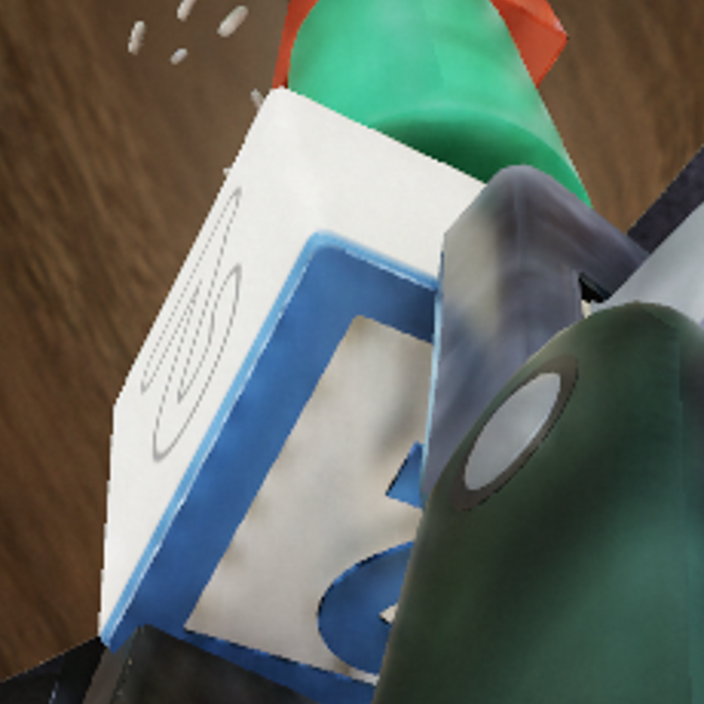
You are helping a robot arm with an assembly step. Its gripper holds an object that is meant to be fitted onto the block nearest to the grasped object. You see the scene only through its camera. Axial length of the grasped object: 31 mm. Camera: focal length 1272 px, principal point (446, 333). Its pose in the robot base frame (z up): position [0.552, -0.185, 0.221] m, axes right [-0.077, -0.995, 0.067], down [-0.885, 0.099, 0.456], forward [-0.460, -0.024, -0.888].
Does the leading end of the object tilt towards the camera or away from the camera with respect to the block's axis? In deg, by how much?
0°

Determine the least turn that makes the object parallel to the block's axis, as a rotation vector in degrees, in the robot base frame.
[-7, 0, 0]

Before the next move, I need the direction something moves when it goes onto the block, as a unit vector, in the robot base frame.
[0.00, 0.00, -1.00]

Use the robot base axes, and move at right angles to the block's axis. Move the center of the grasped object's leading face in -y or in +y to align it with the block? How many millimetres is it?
-y, 7 mm

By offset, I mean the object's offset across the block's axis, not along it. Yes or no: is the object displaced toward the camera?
No

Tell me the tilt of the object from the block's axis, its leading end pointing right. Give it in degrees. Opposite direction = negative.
-7

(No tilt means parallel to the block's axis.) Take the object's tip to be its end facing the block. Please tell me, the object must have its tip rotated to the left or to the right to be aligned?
To the right.

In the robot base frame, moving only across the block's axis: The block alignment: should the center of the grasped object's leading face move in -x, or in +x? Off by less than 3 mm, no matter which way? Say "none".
none
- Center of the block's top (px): (437, 274)
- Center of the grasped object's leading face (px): (359, 322)
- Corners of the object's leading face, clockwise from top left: (272, 79), (603, 237), (430, 521), (110, 408)
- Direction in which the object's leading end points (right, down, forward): [-0.20, -0.44, 0.88]
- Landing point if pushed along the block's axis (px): (359, 296)
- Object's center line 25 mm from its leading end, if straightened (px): (361, 492)
